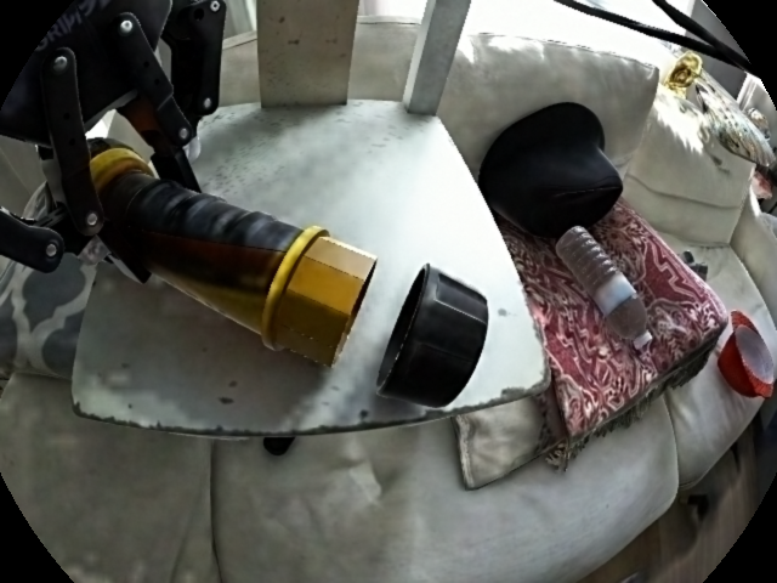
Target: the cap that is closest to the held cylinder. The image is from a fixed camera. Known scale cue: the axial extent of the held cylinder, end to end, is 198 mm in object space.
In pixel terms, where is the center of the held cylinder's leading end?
[355, 313]
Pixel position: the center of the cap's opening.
[400, 327]
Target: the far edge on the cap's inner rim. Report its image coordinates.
[395, 325]
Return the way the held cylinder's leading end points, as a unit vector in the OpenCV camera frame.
[0.93, 0.38, 0.02]
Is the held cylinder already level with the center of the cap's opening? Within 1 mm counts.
no
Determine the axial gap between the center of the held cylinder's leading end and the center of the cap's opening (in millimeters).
17.7 mm
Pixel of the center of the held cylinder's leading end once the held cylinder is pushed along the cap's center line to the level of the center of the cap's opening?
[398, 330]
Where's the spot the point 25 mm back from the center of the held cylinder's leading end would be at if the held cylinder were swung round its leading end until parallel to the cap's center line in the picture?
[295, 289]
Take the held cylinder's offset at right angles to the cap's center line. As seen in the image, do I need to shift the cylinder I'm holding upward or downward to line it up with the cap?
upward
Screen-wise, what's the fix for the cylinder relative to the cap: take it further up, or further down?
Take it further up on the screen.
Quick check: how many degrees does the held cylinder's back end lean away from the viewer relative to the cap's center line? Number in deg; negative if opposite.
0
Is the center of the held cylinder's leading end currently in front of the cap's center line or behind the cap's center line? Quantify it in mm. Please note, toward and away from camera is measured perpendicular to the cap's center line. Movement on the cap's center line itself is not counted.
Unclear from this view: probably between 8.0 mm in front and 11.0 mm behind. A closer look or another angle would help.
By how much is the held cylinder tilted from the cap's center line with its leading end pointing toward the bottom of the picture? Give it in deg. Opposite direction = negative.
+1
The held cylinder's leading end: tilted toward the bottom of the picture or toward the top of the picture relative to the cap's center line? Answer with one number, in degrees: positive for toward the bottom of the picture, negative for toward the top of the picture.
+1
